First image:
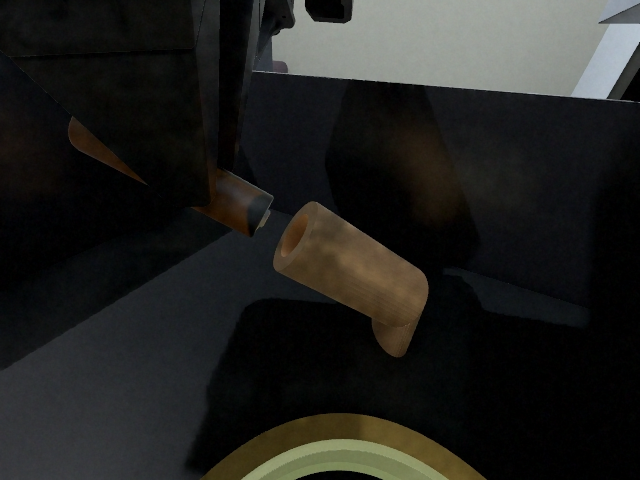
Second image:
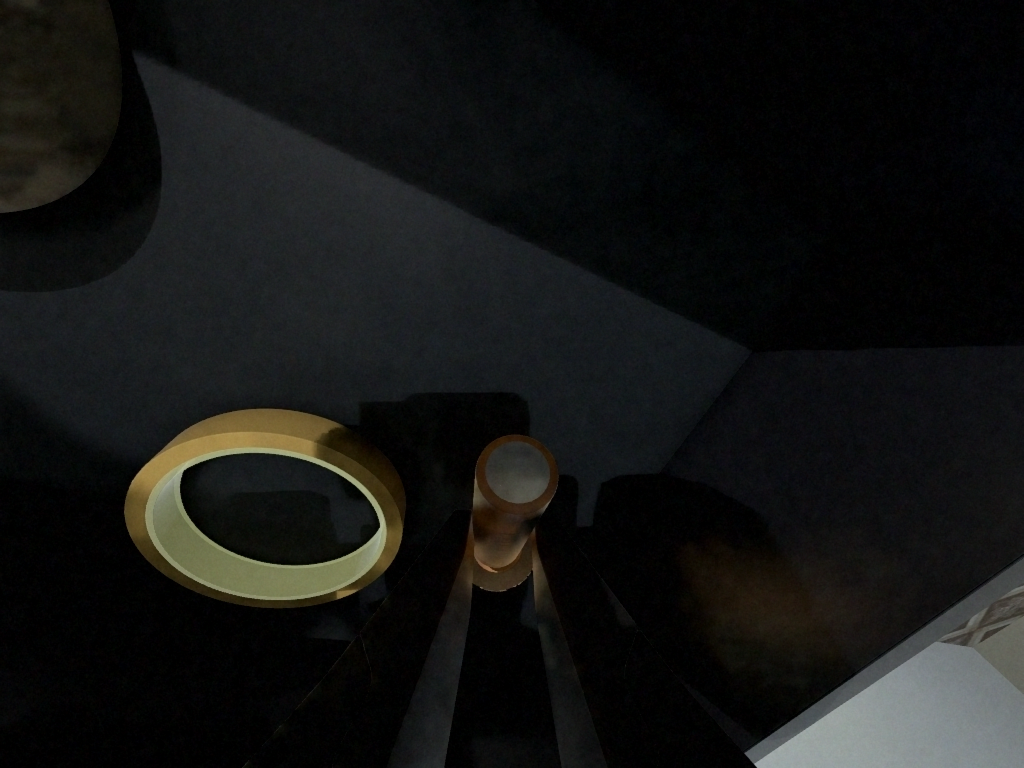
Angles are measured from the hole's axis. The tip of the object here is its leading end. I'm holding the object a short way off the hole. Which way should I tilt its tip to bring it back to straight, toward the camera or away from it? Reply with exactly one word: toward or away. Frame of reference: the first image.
away

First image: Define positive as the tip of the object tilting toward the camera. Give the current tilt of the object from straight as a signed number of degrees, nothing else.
11
